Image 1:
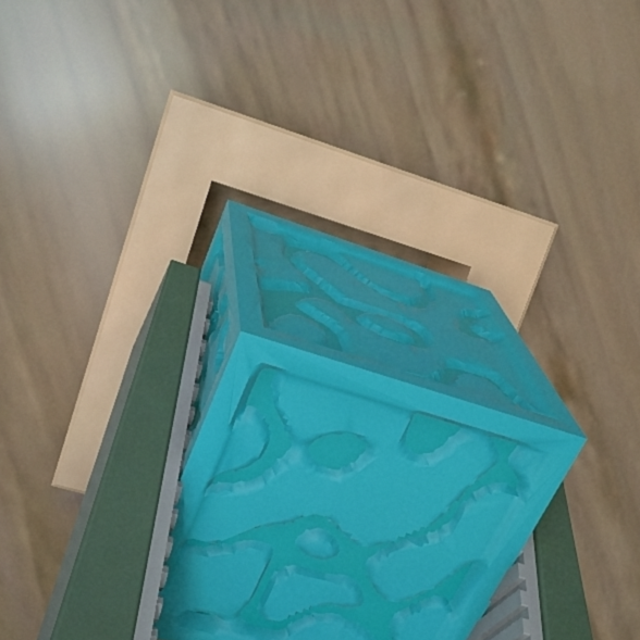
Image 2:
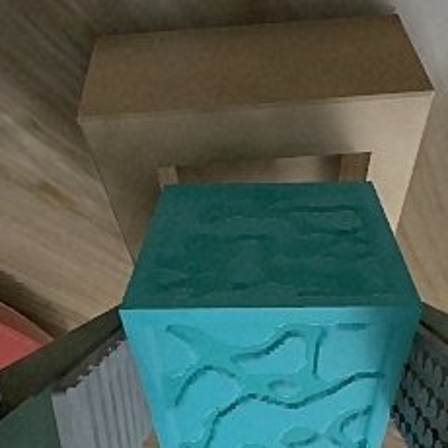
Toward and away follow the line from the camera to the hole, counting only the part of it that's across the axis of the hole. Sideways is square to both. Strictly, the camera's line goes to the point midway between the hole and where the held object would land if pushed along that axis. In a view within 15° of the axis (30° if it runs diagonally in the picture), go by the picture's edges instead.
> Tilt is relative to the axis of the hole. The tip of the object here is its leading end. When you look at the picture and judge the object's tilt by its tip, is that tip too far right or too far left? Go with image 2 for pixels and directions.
The tip is too far right.

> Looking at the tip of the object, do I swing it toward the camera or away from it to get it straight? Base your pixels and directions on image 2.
Toward

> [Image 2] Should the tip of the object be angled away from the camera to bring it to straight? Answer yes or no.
no

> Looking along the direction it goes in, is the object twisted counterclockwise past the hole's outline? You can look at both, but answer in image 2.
No.
